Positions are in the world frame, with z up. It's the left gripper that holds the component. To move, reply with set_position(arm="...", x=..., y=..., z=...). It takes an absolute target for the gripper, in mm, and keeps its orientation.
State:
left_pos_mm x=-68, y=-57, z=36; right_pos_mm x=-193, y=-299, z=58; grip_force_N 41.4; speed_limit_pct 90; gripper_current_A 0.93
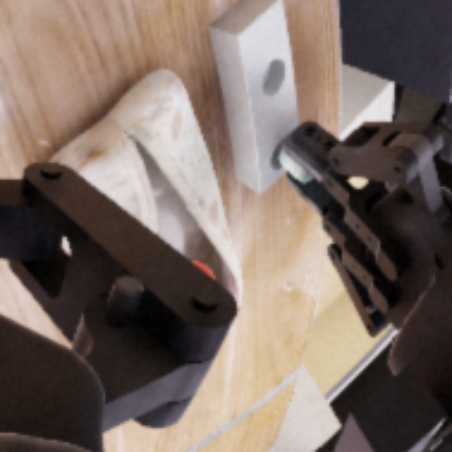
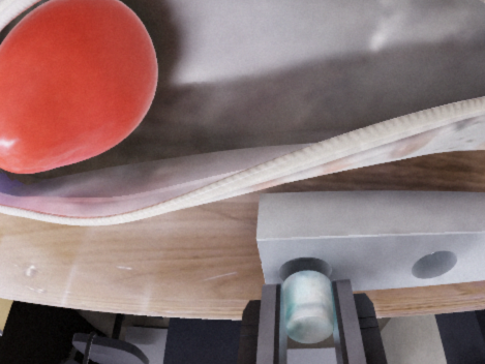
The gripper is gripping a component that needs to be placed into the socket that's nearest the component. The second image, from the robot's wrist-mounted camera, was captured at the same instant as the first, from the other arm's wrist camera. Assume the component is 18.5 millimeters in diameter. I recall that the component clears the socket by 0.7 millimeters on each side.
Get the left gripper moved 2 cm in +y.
set_position(arm="left", x=-68, y=-37, z=36)
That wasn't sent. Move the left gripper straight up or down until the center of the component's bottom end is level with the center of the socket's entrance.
set_position(arm="left", x=-68, y=-57, z=32)
